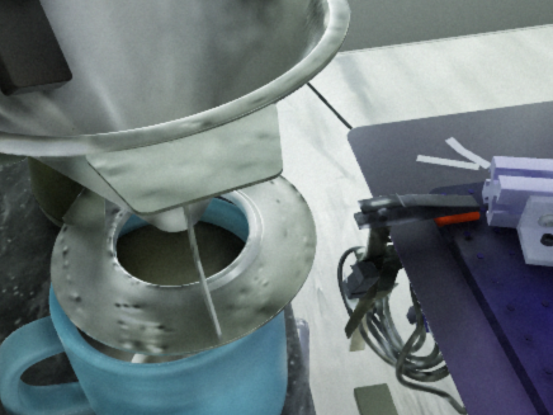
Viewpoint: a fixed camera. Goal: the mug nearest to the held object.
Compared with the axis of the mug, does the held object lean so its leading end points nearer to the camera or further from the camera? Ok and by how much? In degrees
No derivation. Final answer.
Further, 1°
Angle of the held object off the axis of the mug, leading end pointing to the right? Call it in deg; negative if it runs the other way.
1
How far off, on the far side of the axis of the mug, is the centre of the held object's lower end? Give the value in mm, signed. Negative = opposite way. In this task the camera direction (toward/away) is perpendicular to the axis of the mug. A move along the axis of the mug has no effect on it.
10.9
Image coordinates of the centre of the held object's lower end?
(182, 236)
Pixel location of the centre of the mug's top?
(162, 267)
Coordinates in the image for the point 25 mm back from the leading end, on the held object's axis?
(170, 186)
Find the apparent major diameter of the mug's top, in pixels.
233 px
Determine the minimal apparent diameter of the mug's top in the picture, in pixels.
174 px
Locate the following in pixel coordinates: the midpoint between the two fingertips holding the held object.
(30, 96)
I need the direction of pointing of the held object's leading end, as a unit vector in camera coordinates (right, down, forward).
[0.12, 0.74, 0.67]
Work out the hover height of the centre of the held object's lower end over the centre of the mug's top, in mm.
1.9 mm
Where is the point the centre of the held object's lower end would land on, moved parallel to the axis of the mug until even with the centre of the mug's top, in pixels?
(183, 240)
